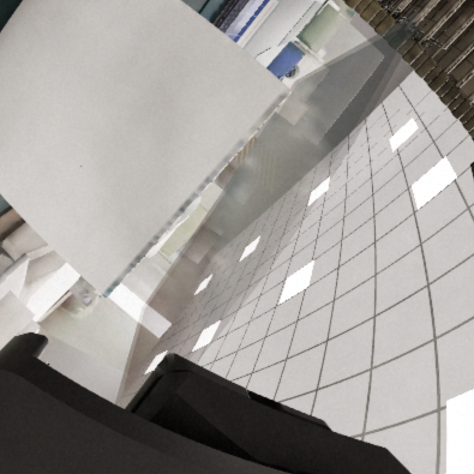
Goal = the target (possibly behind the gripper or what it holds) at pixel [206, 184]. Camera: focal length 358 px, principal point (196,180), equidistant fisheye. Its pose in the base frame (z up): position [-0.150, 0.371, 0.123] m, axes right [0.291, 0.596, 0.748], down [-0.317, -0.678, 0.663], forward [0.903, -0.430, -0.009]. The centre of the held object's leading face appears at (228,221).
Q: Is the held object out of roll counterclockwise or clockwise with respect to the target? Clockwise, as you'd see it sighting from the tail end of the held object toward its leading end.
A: clockwise
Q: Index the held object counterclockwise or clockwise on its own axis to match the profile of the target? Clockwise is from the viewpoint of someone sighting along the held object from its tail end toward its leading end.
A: counterclockwise
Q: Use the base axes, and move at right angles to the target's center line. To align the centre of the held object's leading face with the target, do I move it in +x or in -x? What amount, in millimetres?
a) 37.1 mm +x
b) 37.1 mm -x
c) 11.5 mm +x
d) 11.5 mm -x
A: c
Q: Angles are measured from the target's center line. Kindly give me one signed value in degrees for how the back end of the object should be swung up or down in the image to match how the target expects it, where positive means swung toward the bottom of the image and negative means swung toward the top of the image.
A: +8°
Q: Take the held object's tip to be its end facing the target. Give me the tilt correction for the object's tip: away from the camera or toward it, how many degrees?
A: Away from the camera, 5°
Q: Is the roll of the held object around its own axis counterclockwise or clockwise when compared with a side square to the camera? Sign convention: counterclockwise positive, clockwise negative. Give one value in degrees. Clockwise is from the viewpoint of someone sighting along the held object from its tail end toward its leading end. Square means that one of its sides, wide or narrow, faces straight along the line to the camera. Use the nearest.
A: 7
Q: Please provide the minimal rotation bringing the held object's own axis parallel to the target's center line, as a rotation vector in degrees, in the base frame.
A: [5, -8, 0]
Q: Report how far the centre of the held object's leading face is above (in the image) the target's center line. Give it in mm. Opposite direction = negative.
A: -8.0
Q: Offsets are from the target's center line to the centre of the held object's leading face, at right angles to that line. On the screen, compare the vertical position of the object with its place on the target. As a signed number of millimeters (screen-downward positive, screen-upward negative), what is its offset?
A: +8.0 mm
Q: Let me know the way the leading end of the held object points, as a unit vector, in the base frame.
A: [-0.13, -0.09, -0.99]
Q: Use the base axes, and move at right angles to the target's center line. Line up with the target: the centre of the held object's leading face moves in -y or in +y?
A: +y
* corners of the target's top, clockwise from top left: (270,109), (293,90), (104,301), (162,230)
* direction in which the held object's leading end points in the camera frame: [-0.83, -0.55, -0.07]
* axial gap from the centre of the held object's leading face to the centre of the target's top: 23.7 mm
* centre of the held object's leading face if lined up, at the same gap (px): (235,210)
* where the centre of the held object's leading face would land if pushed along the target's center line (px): (197,194)
